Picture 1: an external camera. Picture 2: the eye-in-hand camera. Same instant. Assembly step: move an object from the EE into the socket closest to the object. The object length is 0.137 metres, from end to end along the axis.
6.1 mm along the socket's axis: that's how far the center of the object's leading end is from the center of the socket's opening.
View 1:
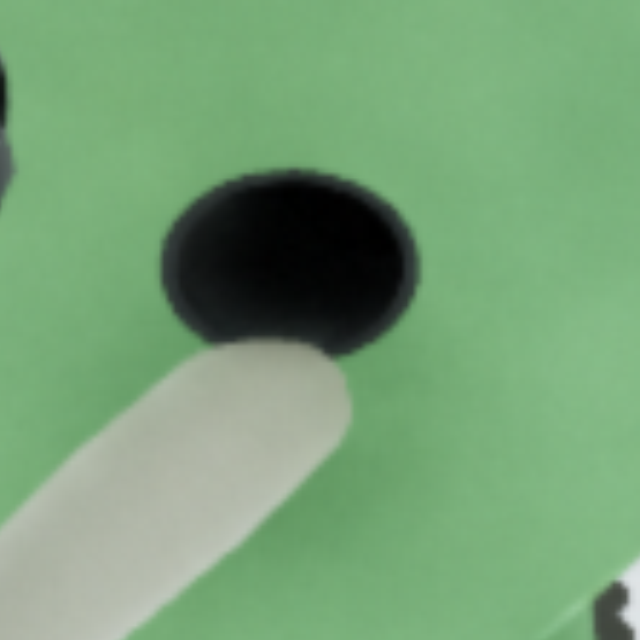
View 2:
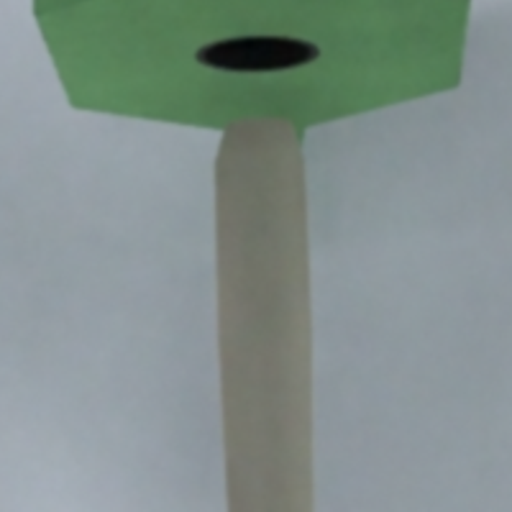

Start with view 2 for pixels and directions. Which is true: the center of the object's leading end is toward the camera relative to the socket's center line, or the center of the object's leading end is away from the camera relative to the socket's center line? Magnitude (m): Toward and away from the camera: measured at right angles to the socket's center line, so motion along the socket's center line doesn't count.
away, 0.0057 m

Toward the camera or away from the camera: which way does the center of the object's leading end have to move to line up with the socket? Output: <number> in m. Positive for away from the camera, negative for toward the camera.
-0.0057
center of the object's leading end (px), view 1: [278, 388]
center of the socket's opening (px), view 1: [289, 267]
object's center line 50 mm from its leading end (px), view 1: [59, 590]
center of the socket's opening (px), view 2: [257, 54]
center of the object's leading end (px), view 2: [258, 118]
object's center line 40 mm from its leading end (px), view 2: [268, 425]
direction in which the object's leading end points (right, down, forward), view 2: [-0.02, -0.99, 0.16]
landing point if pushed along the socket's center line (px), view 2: [256, 72]
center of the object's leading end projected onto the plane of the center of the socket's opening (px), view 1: [303, 363]

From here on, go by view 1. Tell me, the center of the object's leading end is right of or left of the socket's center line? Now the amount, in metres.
right, 0.0008 m

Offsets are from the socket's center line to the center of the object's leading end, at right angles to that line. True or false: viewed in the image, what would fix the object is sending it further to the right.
False

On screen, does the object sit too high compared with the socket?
No

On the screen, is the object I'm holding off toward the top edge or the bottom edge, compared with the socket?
bottom
